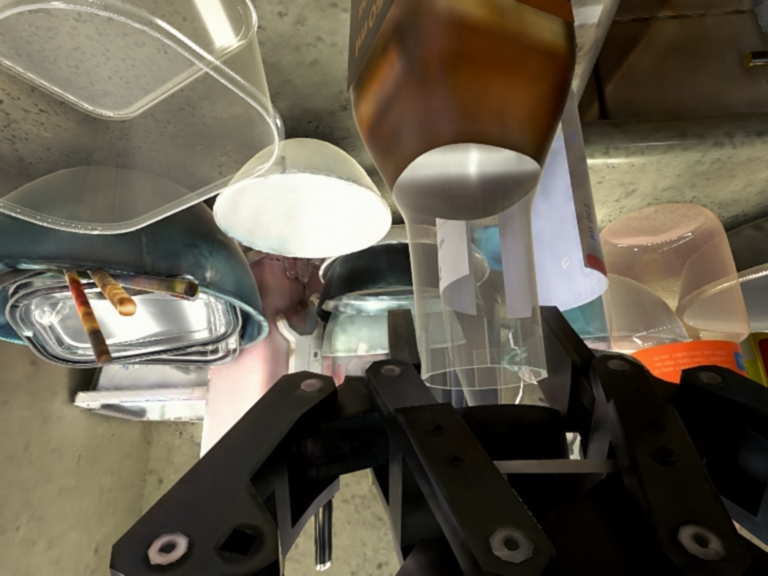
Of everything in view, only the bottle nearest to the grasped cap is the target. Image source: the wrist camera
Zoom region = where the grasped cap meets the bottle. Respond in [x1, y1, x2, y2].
[330, 320, 570, 560]
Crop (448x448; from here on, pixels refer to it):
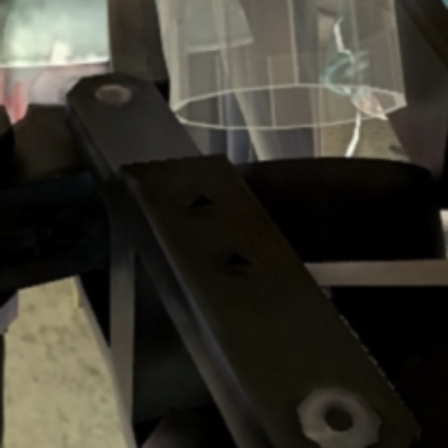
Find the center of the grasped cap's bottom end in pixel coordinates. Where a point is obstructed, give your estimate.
(290, 186)
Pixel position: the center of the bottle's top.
(283, 109)
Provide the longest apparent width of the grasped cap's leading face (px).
280 px
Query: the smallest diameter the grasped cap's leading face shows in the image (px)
50 px
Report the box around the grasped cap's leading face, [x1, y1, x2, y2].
[153, 156, 432, 209]
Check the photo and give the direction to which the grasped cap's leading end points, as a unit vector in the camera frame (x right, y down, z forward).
[-0.03, -0.91, 0.41]
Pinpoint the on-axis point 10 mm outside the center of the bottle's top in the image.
(289, 177)
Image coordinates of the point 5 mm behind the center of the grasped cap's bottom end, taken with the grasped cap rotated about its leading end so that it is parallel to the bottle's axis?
(293, 221)
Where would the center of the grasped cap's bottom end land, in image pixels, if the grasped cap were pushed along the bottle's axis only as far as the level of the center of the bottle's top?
(284, 113)
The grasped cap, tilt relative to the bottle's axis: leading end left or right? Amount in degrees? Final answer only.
left, 1°
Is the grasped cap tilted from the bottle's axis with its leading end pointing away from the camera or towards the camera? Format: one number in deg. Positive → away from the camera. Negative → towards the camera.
4
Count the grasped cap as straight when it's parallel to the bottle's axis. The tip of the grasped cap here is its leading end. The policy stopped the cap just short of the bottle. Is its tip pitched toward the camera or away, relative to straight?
Its tip is pitched away from the camera.
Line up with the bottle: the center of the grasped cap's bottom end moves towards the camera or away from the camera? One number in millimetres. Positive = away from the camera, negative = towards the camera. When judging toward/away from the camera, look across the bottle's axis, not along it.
-3.4
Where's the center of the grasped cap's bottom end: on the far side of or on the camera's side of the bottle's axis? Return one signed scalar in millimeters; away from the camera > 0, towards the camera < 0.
3.4
